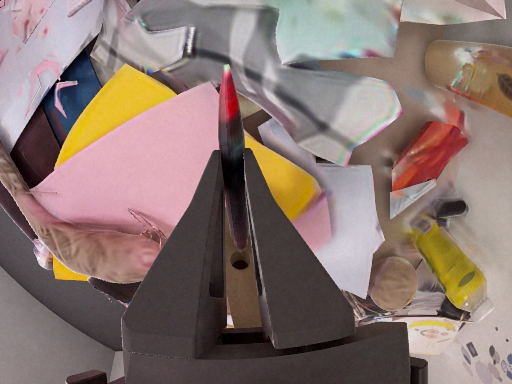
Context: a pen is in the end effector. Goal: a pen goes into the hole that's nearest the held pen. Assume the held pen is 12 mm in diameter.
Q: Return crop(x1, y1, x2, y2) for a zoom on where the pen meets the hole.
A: crop(200, 190, 300, 290)
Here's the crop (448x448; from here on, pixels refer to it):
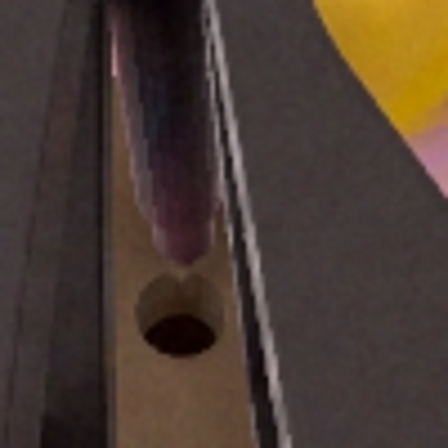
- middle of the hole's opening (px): [181, 313]
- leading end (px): [186, 262]

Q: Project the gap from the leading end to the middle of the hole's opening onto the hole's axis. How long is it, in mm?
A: Unclear at this size: roughly 0 to 6 mm. A closer look would help.
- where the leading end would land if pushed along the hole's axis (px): [186, 263]
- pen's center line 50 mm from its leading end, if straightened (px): [191, 117]
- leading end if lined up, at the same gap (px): [181, 313]

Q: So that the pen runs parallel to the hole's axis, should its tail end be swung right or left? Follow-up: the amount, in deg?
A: right, 4°

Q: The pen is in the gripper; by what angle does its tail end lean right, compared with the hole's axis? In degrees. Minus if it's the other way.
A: -4

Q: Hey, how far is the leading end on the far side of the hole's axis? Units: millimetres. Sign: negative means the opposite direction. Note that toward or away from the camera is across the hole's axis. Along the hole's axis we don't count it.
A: 8.0

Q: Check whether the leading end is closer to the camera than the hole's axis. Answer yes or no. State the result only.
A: no

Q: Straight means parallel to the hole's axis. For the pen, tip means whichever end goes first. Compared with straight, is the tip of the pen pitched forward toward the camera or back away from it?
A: The tip is pitched forward toward the camera.

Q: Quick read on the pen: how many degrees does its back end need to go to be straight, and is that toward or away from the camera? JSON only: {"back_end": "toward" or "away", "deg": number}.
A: {"back_end": "toward", "deg": 13}
